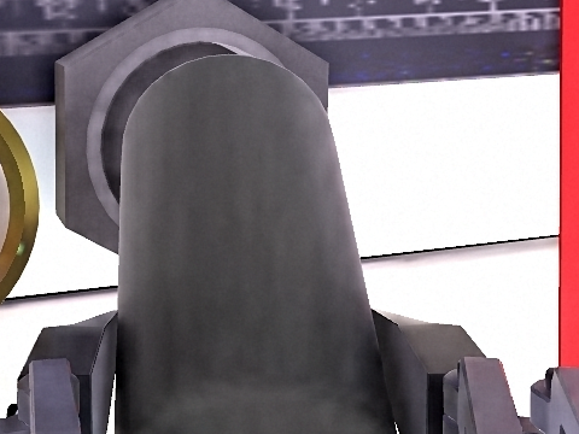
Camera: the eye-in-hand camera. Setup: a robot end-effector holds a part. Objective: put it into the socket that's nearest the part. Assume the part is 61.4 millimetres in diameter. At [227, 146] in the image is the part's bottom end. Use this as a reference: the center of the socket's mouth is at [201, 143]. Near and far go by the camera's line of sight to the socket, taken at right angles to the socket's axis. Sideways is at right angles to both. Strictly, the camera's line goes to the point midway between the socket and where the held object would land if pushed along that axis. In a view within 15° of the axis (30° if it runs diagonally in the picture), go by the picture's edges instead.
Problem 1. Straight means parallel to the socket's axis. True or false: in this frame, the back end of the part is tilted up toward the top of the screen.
False

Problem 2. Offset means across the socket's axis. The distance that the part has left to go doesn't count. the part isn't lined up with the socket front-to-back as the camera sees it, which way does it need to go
forward, toward the camera

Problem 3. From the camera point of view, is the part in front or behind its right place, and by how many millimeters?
Behind, 3.1 mm

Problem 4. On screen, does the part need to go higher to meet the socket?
No

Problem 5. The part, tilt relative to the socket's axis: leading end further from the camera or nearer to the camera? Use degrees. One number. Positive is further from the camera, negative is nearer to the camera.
3

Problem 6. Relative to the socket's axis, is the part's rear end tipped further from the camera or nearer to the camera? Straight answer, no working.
nearer
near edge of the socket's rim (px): [111, 99]
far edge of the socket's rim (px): [285, 185]
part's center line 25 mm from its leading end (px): [231, 192]
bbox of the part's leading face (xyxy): [123, 52, 331, 232]
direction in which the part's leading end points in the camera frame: [-0.01, -0.45, 0.89]
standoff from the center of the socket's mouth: 14.0 mm
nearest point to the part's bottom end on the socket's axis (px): [214, 150]
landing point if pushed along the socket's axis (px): [213, 139]
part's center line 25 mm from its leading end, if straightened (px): [255, 160]
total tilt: 26°
